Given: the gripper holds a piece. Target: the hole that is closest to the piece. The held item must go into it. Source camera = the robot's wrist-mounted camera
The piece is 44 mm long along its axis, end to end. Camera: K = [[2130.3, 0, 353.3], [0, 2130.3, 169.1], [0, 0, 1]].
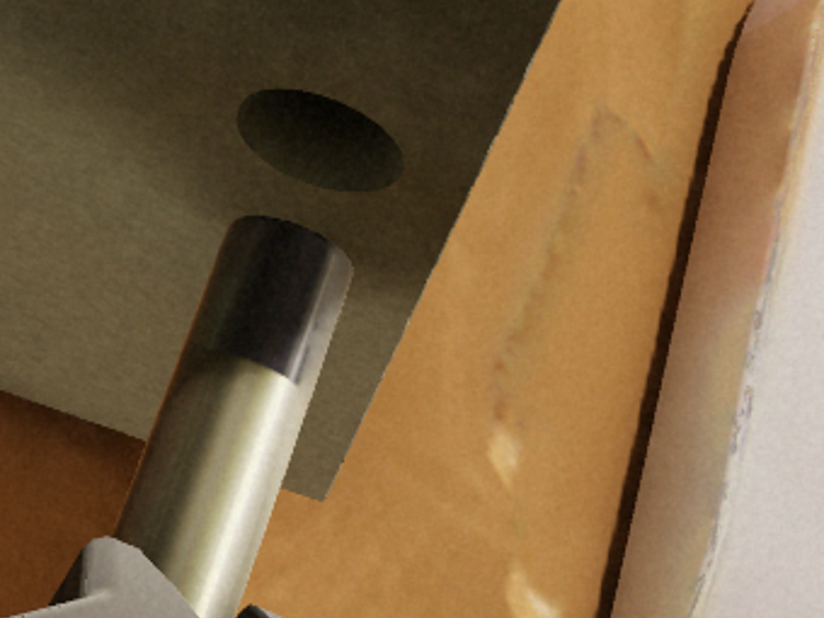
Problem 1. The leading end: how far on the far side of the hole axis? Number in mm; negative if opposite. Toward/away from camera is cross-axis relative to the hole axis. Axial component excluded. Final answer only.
-3
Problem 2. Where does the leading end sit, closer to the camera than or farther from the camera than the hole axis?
closer
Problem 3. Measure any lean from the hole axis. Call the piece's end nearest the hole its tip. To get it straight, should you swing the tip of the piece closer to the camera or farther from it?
farther
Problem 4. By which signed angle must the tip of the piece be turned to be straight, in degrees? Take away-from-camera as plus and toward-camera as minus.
+2.2°
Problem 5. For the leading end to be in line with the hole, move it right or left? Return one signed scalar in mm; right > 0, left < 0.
-1
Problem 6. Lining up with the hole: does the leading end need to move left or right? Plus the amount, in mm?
1 mm left
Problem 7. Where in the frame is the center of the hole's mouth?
(319, 141)
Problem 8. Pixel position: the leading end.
(295, 235)
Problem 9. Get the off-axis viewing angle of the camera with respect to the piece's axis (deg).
64.7
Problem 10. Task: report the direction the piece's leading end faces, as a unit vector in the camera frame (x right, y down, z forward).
[0.29, -0.84, 0.46]
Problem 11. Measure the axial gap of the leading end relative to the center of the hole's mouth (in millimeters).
10
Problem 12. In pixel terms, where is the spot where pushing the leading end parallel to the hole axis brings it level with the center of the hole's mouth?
(333, 128)
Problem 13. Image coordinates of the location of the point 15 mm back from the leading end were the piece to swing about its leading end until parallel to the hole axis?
(234, 406)
